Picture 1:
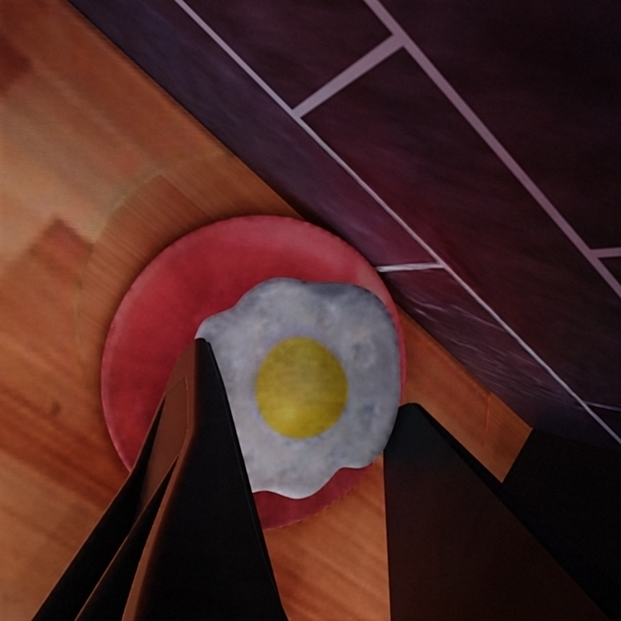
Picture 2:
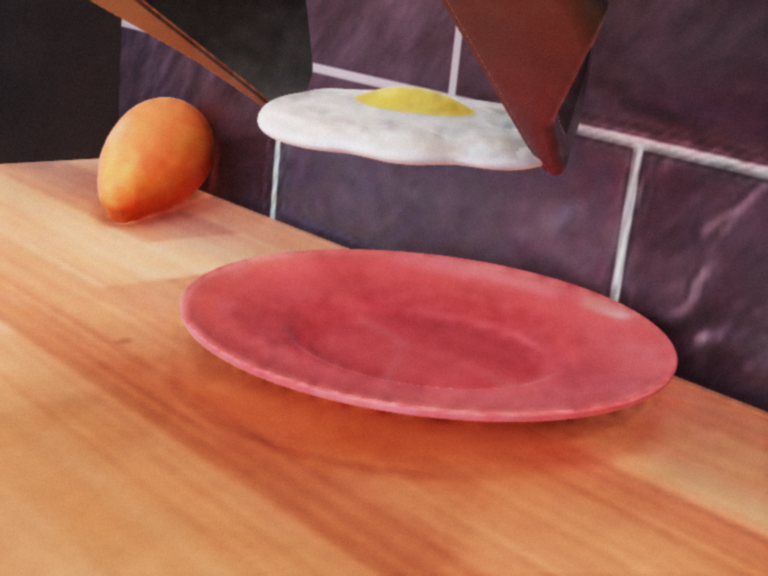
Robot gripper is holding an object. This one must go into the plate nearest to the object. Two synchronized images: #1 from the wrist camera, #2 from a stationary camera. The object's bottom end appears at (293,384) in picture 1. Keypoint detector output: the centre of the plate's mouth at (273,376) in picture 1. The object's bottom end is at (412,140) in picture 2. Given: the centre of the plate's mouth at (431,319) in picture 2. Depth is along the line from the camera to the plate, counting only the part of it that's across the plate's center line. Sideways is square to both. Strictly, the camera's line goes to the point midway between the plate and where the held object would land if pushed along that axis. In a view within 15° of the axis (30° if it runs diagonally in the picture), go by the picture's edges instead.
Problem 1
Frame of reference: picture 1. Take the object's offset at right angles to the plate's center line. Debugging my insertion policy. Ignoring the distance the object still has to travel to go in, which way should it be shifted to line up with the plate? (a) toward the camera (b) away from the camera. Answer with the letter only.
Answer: b

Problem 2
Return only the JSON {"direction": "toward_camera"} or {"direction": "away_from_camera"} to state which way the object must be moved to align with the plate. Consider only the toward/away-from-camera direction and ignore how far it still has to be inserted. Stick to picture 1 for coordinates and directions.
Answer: {"direction": "away_from_camera"}

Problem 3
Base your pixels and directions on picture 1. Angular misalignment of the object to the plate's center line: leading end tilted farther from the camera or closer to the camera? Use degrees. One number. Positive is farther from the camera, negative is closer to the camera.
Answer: 0

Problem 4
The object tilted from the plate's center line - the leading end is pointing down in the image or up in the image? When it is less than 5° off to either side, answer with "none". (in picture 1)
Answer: none

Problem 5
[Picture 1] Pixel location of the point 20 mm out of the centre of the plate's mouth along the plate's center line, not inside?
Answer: (300,385)

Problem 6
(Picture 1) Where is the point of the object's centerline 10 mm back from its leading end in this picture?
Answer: (310,391)

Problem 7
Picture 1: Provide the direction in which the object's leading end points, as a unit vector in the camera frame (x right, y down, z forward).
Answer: [-0.41, -0.05, 0.91]

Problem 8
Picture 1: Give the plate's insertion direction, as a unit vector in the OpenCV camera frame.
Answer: [-0.41, -0.03, 0.91]

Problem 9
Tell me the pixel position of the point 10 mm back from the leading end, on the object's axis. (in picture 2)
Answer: (418,88)

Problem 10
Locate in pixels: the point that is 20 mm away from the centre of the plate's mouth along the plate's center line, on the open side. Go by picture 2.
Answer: (443,220)

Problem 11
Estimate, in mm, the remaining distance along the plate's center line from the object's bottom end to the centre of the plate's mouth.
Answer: 34 mm

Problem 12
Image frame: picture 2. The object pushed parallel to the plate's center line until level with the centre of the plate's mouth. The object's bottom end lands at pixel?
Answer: (395,309)

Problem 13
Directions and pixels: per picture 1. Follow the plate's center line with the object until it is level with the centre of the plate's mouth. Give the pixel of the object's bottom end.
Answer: (249,368)
